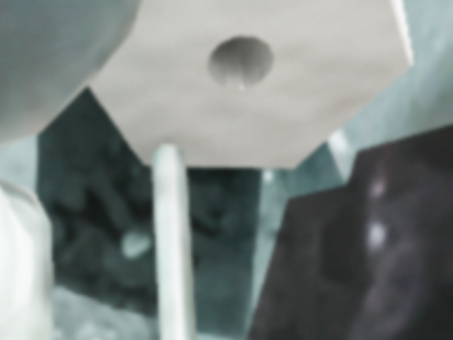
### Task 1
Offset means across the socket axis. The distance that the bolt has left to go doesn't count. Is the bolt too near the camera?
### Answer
No
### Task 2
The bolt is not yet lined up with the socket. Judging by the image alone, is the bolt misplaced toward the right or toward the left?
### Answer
Toward the left
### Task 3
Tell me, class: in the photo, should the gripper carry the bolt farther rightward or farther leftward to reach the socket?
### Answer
It should carry it farther rightward.
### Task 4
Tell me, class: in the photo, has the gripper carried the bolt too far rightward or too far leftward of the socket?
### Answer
It has carried it too far leftward.
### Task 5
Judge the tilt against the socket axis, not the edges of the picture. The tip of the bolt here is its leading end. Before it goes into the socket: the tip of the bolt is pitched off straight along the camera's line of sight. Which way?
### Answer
Toward the lens
